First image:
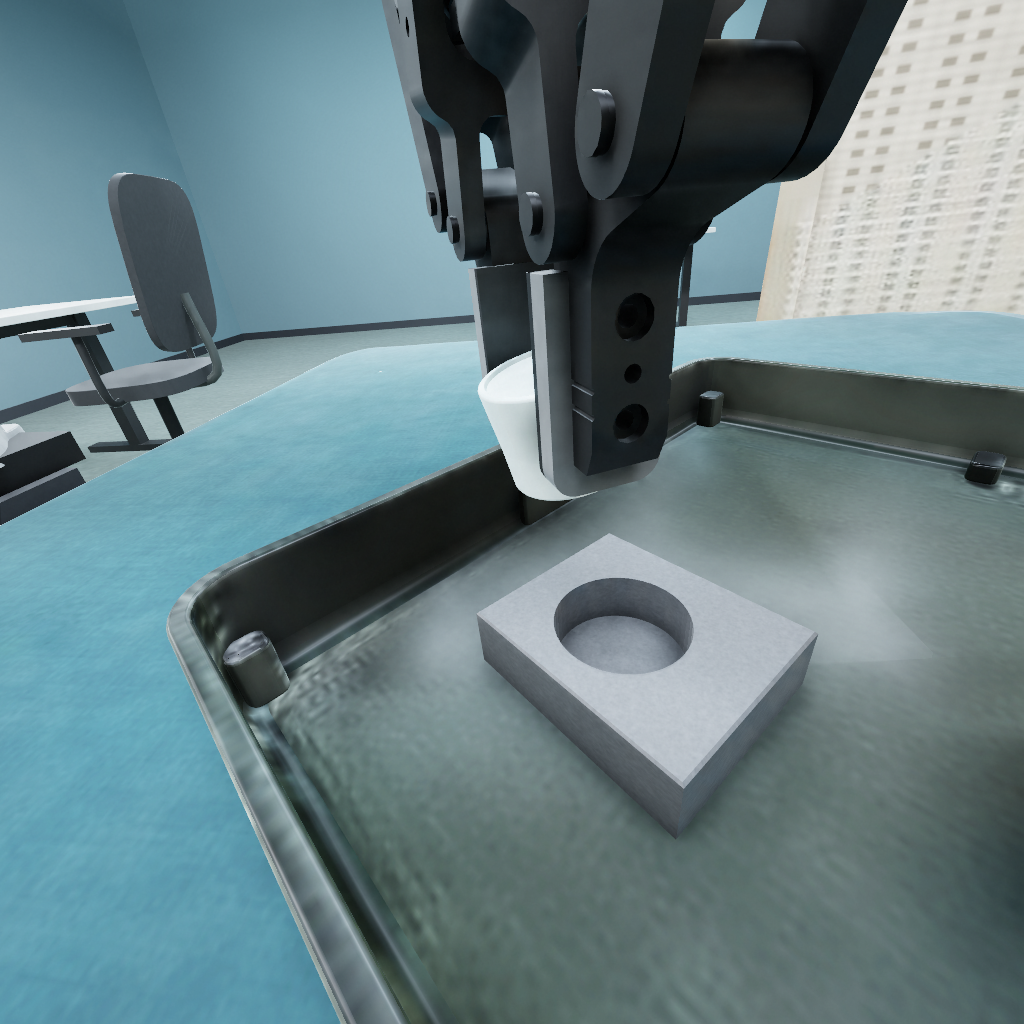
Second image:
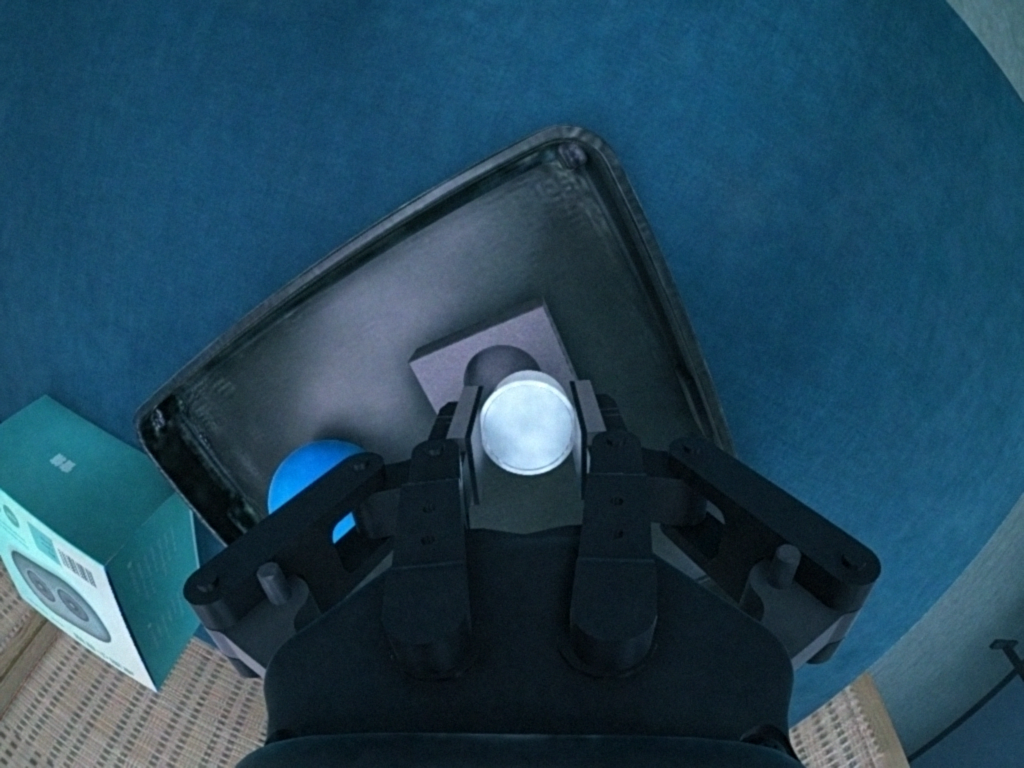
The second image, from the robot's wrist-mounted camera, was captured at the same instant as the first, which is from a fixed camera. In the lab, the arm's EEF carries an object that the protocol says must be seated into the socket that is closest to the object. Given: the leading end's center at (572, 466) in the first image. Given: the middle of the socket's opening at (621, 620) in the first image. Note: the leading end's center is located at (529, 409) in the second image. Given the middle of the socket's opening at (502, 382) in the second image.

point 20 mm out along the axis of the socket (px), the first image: (623, 556)
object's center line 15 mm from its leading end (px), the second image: (528, 421)
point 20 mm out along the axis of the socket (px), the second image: (500, 402)
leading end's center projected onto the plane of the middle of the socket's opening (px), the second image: (529, 366)
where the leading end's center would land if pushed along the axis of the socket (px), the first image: (576, 599)
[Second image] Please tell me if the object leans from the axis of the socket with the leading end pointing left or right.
right
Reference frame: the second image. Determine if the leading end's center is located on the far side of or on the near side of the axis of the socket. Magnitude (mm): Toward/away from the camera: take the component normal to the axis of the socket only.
8.3 mm to the near side
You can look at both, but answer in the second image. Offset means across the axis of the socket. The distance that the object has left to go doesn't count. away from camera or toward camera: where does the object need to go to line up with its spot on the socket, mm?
away from camera, 8.3 mm
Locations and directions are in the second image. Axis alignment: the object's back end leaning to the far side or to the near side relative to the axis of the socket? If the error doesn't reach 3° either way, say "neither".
near side
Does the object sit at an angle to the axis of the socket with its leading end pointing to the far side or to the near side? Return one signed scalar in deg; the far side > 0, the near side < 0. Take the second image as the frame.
12
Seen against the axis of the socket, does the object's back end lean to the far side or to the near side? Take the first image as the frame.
near side
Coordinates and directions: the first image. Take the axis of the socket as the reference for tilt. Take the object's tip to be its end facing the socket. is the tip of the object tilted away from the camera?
yes
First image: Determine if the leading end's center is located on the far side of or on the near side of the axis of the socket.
far side
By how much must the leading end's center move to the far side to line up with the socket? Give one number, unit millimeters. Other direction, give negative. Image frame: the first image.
-7.3
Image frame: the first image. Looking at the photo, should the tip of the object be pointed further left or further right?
It should be pointed further left.
